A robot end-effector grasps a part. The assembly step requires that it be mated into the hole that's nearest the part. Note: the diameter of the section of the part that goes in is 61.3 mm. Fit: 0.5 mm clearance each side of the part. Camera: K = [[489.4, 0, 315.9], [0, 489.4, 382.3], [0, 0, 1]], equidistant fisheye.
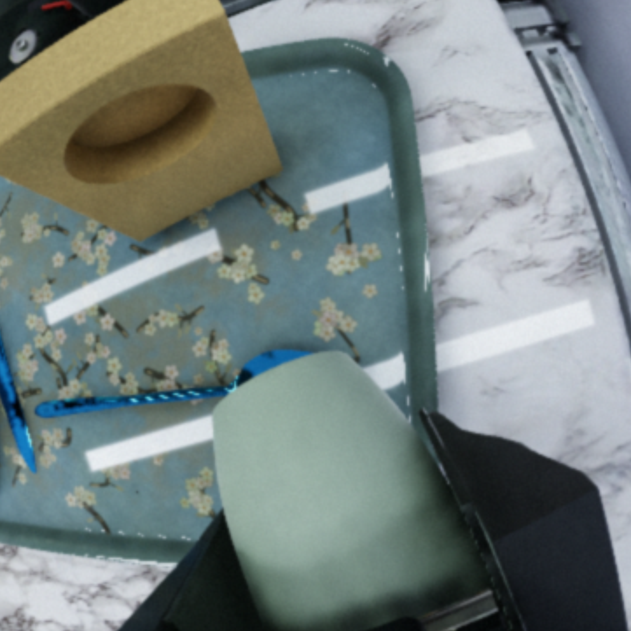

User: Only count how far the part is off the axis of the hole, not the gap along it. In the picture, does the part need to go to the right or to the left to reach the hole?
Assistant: It needs to go to the left.
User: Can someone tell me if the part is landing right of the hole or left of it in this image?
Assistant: It's landing right of it.
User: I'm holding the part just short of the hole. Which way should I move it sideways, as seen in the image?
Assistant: Left.
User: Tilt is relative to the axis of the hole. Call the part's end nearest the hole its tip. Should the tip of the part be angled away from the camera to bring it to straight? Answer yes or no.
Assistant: no
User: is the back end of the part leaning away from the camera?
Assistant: no
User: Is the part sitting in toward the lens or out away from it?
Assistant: in
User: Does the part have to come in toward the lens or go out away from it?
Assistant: out
